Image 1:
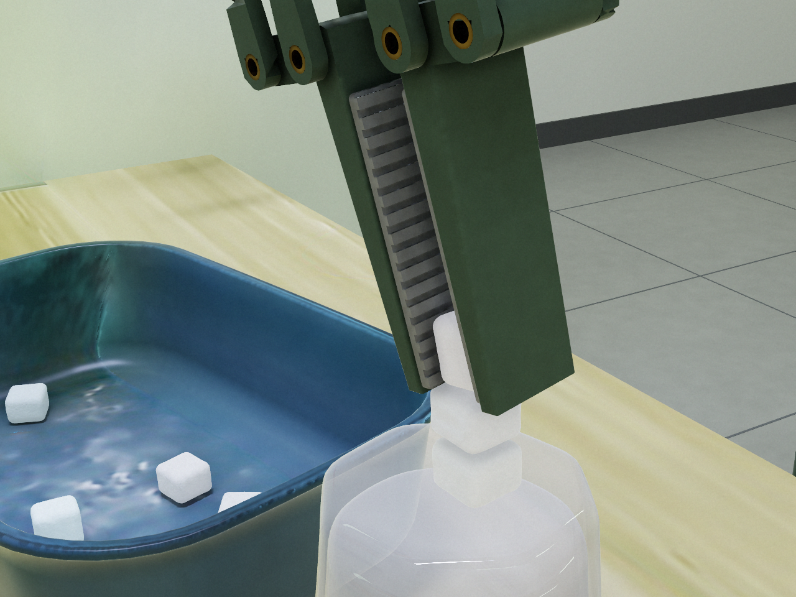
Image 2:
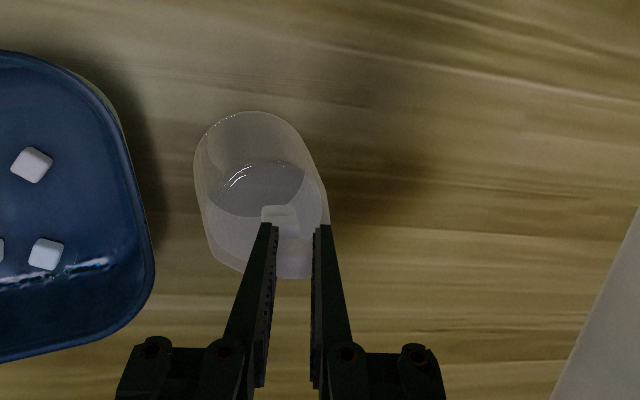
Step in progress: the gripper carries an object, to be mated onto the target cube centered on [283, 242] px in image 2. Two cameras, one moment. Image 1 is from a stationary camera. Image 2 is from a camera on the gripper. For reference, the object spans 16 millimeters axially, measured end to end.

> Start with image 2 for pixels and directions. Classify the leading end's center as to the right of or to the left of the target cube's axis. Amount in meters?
0.0041 m right
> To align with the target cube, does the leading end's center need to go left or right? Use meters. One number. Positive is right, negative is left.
-0.0041
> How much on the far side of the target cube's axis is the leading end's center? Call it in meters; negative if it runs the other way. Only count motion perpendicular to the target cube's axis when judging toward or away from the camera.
0.0036
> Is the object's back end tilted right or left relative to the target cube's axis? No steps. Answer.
left
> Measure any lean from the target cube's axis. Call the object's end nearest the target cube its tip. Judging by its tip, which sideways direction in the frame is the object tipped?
Right
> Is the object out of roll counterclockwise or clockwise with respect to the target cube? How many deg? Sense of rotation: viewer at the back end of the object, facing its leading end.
0°
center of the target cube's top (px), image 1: (475, 385)
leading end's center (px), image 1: (483, 383)
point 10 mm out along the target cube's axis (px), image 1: (476, 346)
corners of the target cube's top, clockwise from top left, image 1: (429, 383), (479, 364), (522, 388), (471, 408)
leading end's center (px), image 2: (295, 249)
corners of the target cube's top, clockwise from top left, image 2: (267, 228), (300, 226), (298, 255), (266, 257)
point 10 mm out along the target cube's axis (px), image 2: (286, 252)
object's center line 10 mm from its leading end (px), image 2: (294, 260)
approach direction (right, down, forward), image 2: [-0.23, -0.37, 0.90]
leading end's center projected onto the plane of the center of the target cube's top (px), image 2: (294, 245)
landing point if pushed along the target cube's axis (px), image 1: (483, 396)
